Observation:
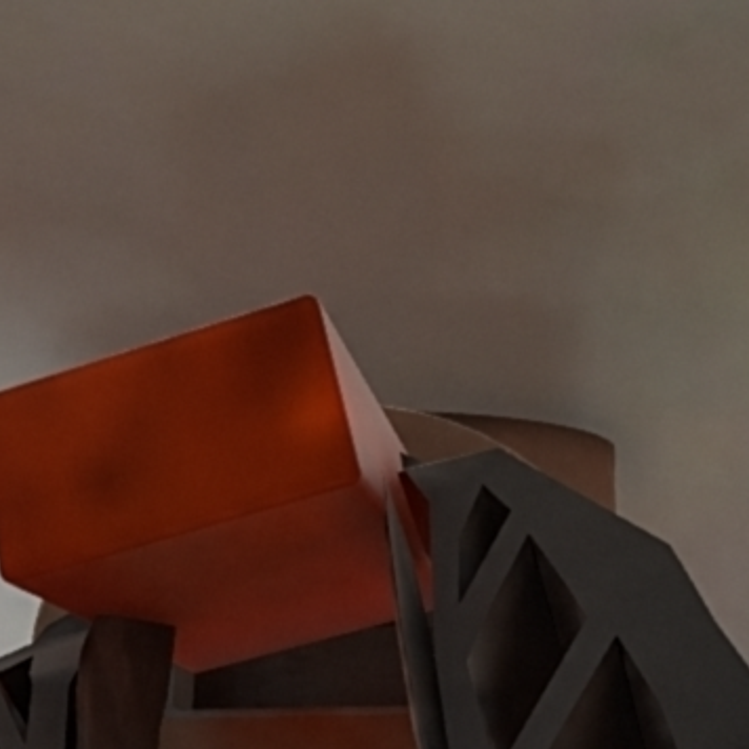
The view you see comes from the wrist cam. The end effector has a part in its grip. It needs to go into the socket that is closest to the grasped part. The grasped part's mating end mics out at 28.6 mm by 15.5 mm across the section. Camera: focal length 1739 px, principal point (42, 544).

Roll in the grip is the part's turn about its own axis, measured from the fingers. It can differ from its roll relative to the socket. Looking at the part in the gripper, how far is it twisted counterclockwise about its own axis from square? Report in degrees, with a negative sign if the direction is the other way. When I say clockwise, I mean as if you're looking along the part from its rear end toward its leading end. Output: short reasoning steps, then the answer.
Across its leading end, its midline runs from (180, 607) to (438, 539)
Square in the fingers, that would run from (178, 601) to (439, 545)
So it's rolled about 3° counterclockwise
So: 3
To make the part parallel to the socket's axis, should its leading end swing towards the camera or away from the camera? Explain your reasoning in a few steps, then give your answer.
Leading end at (306, 574)
50 mm back along its center line: (191, 459)
If it were straight, that would be at (247, 260)
The difference has a component of 157.5 px towards the camera
At about 9.49 px/mm, that's 157.5 / 9.49 = 16.6 mm
Its rear end leans asin(16.6 / 50) = 19° that way, so its leading end points away from the camera
So: Towards
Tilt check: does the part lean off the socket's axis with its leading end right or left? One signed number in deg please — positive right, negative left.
8
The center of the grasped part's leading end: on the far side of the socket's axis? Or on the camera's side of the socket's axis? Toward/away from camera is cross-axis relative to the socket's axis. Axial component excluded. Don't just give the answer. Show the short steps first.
Leading end at (306, 574), socket at (317, 638)
Gap along the axis ≈ 3.7 mm
Pushed straight in, it lands at (309, 591)
Its miss has a component of 47.1 px away from the camera
Scale that way ≈ 8.02 px/mm
Offset = 47.1 / 8.02 = 5.9 mm
So: Far side
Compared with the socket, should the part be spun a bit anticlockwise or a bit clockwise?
clockwise
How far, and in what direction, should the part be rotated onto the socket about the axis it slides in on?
12 degrees clockwise
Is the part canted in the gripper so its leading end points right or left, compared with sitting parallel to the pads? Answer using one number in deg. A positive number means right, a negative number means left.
-1
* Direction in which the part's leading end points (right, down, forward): [0.33, 0.20, 0.92]
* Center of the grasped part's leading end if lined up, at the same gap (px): (314, 621)
